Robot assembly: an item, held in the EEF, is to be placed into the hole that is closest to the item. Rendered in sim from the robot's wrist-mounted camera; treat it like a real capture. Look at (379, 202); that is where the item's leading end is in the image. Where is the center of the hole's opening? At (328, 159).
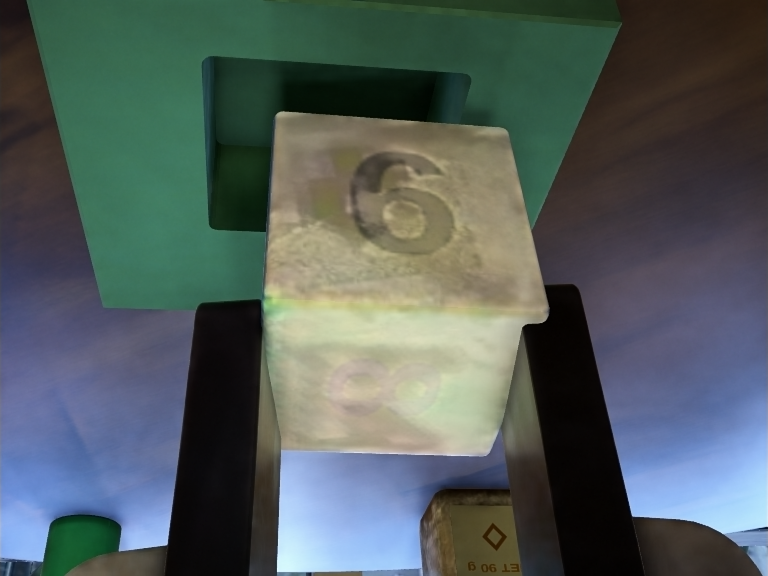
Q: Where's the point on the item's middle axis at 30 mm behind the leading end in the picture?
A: (388, 381)
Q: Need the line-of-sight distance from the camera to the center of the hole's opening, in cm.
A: 12.5 cm
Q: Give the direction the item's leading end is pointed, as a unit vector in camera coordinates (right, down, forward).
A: [-0.04, -0.75, 0.66]
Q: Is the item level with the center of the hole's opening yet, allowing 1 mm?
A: no
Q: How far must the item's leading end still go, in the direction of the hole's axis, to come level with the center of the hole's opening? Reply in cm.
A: 0.94 cm
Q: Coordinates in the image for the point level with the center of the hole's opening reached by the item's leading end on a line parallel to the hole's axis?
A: (376, 152)
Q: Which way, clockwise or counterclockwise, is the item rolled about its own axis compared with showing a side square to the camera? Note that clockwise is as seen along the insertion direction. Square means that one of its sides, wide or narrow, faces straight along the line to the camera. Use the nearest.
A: clockwise
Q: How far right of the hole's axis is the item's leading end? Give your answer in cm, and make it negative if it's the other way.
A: +0.69
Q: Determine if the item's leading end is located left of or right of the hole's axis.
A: right
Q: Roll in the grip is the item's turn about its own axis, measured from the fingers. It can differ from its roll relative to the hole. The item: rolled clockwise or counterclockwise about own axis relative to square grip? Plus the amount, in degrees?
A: clockwise, 7 degrees
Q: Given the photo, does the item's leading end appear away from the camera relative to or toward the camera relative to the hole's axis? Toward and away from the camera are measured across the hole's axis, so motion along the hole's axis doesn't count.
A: toward
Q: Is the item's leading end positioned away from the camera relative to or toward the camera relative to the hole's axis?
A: toward
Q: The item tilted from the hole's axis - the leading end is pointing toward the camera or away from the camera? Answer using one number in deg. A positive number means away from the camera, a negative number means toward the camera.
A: +7
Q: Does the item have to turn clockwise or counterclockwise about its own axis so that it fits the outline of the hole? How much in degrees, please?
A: 0 degrees
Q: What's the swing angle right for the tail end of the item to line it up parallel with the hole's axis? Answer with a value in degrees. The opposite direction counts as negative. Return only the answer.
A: +1
